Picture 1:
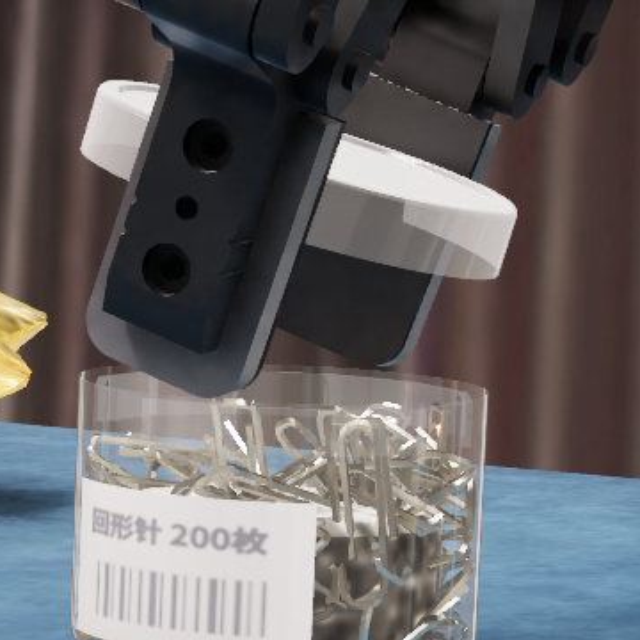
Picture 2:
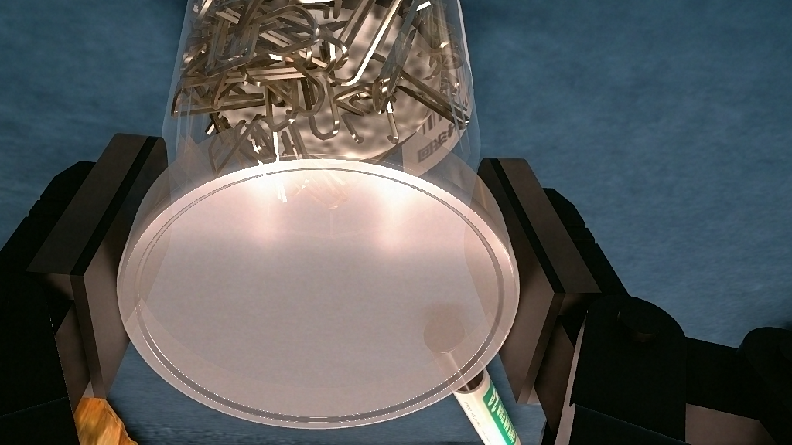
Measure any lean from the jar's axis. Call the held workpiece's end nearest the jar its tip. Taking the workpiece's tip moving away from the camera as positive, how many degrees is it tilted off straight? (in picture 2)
15°
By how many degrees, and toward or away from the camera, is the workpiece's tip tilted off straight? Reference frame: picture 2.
15 degrees, away from the camera.
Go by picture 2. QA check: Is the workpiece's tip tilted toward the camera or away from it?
The tip is tilted 15° away from the camera.
